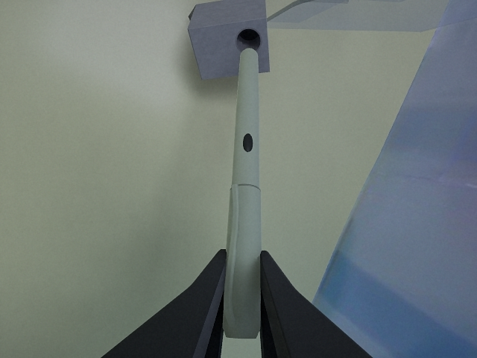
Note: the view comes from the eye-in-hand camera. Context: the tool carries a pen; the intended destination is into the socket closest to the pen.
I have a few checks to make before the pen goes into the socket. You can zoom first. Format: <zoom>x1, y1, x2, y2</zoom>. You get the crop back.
<zoom>180, 0, 310, 130</zoom>
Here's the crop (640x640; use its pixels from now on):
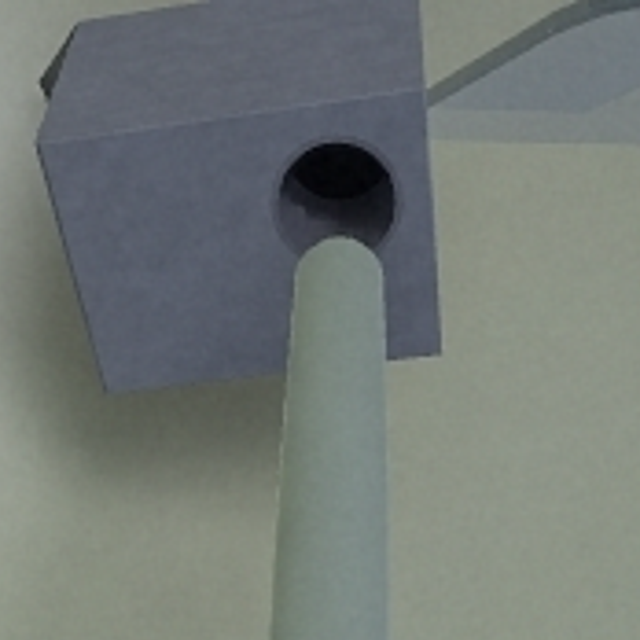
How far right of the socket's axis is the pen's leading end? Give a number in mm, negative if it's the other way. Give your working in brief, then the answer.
Leading end at [339, 265], socket at [336, 204]
Gap along the axis ≈ 27.5 mm
Pushed straight in, it lands at [343, 159]
Its miss has a component of 5.4 px right
Scale that way ≈ 7.76 px/mm
Offset = 5.4 / 7.76 = 0.7 mm
Answer: 0.7
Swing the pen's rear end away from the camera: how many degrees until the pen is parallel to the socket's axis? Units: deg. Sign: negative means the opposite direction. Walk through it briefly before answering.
If it were straight, the pen would be seen about 27° from end-on
It's seen about 39° from end-on
Its rear end leans 39 - 27 = 12° away from the camera, so its leading end points towards the camera
Answer: -12
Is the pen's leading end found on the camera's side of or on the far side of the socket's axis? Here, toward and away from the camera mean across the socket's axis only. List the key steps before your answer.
Leading end at [339, 265], socket at [336, 204]
Gap along the axis ≈ 27.5 mm
Pushed straight in, it lands at [343, 159]
Its miss has a component of 45.3 px towards the camera
Scale that way ≈ 7.96 px/mm
Offset = 45.3 / 7.96 = 5.7 mm
Answer: camera's side
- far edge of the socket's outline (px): [334, 262]
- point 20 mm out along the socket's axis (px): [333, 280]
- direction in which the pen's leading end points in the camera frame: [0.04, -0.89, 0.45]
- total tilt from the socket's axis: 13°
